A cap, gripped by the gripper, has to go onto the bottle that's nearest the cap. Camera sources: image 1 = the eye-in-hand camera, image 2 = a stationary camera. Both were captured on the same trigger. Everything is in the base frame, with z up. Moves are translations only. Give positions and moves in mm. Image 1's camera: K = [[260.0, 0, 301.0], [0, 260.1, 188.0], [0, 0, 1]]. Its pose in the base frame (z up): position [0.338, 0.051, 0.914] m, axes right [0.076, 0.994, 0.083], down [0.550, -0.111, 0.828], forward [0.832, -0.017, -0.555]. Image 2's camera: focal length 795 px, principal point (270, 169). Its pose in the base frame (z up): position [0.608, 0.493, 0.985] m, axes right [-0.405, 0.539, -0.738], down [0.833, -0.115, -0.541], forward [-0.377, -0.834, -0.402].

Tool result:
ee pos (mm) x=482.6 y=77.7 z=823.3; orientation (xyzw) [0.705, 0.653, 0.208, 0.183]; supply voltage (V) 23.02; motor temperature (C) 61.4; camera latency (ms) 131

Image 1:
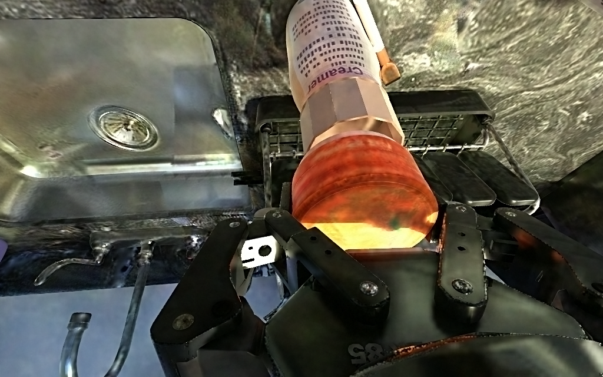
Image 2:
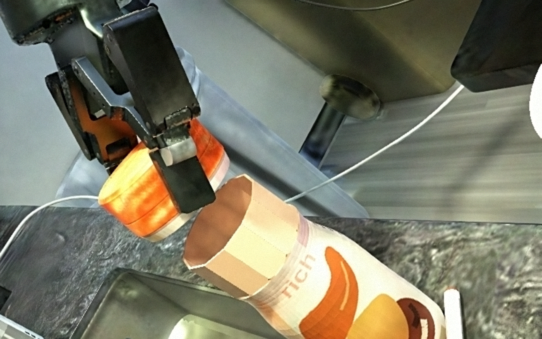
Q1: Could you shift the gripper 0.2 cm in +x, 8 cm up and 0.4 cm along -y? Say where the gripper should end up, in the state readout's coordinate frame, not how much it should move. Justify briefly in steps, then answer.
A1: Now at x=482.6 y=77.7 z=823.3
Move by x=2.0 y=-4.0 z=80.0
x: 482.6 + 2.0 = 484.6
y: 77.7 - 4.0 = 73.7
z: 823.3 + 80.0 = 903.3
Final answer: x=484.6 y=73.7 z=903.3

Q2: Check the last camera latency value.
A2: 131 ms
